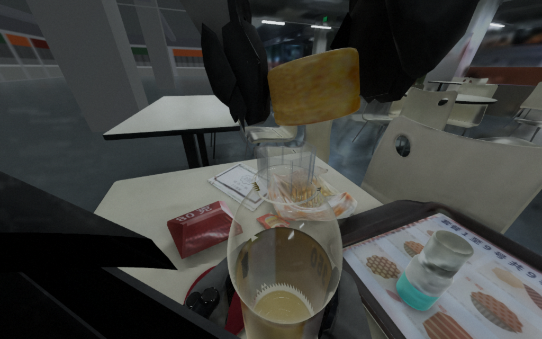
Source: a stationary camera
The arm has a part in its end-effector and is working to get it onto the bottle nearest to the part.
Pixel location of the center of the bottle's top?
(286, 147)

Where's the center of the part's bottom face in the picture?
(315, 115)

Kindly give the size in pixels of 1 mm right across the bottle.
2.5

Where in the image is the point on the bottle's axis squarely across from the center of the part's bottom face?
(288, 115)

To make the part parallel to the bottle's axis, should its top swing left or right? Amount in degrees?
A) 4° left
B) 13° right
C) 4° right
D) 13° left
B

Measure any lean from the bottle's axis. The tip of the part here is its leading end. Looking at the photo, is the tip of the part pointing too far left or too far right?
It's pointing too far right.

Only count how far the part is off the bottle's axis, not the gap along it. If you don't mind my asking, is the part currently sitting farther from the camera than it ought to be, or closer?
farther

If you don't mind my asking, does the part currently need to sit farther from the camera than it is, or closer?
closer

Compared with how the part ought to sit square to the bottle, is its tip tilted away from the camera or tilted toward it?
Toward it

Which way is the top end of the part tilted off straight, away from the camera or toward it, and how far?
Away from the camera, 4 degrees
